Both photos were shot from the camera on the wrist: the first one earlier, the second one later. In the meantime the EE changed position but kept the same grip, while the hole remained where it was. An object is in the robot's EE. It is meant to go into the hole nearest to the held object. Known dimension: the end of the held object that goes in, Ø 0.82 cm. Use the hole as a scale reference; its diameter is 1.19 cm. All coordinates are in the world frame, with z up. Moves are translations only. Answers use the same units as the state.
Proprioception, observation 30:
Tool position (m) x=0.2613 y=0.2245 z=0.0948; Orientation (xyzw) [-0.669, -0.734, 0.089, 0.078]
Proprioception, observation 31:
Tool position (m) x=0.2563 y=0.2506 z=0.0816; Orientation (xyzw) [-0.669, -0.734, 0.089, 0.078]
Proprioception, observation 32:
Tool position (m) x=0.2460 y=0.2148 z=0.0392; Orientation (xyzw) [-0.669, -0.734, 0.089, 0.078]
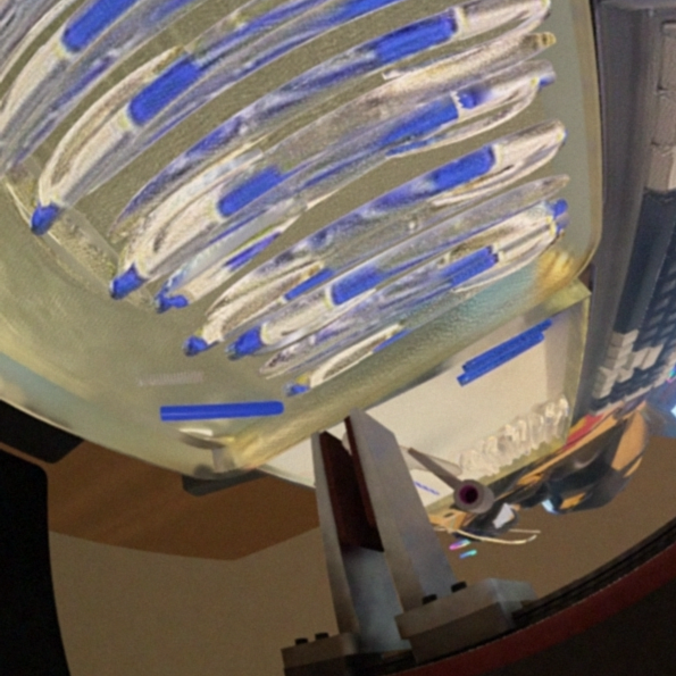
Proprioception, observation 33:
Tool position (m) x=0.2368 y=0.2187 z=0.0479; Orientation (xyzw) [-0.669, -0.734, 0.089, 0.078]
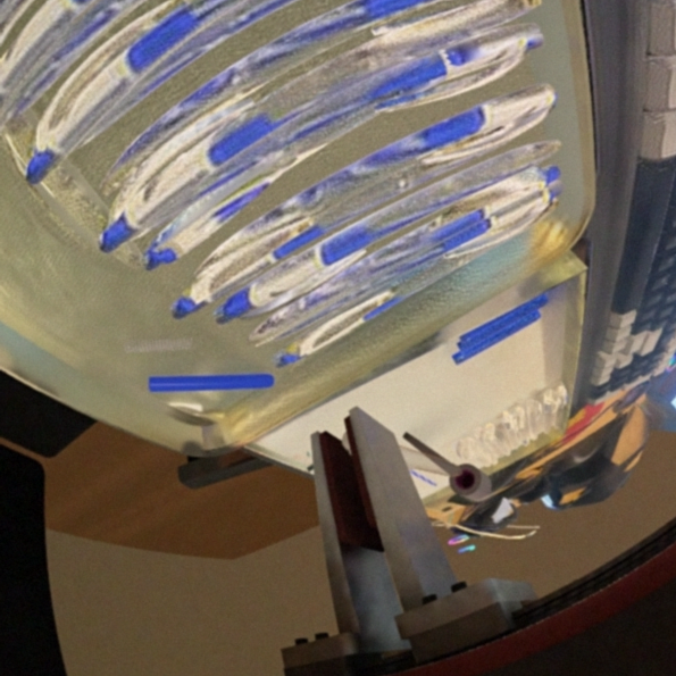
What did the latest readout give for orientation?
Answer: [-0.669, -0.734, 0.089, 0.078]

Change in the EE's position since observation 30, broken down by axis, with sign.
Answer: x=-0.0245 y=-0.0058 z=-0.0469
